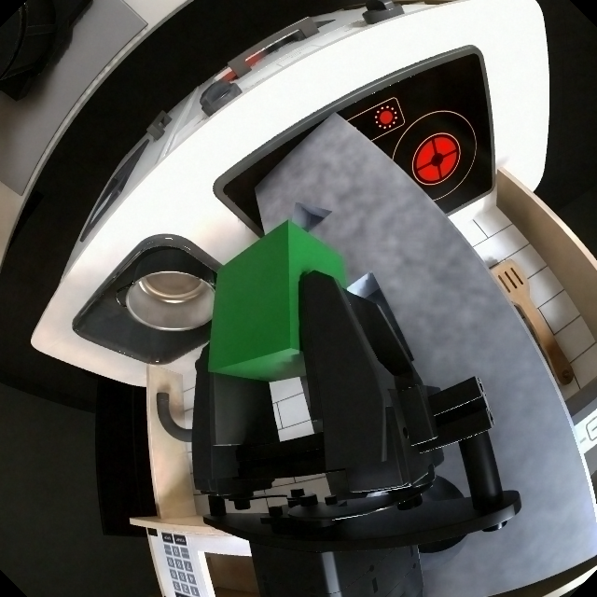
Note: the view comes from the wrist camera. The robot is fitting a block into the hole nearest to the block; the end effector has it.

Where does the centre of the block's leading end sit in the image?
(305, 322)

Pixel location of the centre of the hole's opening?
(349, 337)

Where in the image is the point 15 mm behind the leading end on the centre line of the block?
(273, 310)

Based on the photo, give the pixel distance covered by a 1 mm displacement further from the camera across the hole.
2.0

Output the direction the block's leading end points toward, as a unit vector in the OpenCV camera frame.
[0.68, 0.31, 0.66]

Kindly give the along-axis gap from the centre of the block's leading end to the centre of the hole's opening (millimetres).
25.6

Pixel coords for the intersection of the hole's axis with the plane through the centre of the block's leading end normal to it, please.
(310, 323)

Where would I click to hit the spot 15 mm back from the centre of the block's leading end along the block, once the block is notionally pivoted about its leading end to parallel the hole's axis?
(274, 310)

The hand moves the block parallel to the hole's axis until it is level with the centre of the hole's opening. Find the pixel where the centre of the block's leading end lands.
(345, 337)

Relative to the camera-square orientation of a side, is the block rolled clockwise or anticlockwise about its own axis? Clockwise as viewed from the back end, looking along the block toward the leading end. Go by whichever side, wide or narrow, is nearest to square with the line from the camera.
Anticlockwise

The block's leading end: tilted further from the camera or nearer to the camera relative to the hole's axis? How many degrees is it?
1.4° nearer

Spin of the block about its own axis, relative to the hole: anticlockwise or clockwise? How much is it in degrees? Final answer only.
14.8° clockwise

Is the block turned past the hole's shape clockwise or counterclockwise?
clockwise

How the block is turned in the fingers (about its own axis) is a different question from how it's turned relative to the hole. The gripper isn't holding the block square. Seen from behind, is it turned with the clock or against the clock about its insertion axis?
It's turned with the clock.

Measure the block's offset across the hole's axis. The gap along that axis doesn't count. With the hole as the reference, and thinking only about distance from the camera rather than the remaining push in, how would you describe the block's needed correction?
Closer to the camera

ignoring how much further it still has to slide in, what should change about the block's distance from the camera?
make it closer
